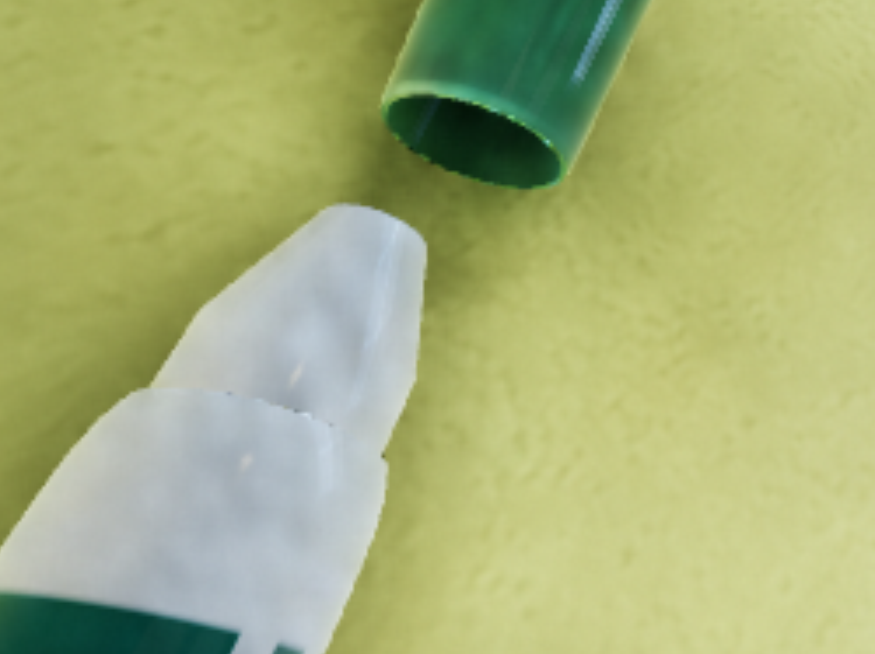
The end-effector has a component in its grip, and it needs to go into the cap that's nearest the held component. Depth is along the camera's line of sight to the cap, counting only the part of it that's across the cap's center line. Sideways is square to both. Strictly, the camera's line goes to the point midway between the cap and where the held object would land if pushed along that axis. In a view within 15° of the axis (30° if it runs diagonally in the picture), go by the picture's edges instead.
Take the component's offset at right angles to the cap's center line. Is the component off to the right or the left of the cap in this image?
The left

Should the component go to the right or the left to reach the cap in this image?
The right

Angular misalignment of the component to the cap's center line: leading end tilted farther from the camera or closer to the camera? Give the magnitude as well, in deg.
Farther, 9.4 degrees

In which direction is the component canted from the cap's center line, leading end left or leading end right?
Right

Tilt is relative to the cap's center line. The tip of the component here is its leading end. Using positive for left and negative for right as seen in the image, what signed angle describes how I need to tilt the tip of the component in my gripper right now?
1.9°
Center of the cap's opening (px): (476, 144)
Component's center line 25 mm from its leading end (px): (185, 580)
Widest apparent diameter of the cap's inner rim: 186 px
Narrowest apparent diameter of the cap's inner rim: 70 px
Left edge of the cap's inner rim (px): (386, 109)
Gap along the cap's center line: 10.0 mm
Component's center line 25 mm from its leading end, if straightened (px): (200, 587)
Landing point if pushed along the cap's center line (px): (426, 128)
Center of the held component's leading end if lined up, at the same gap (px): (428, 251)
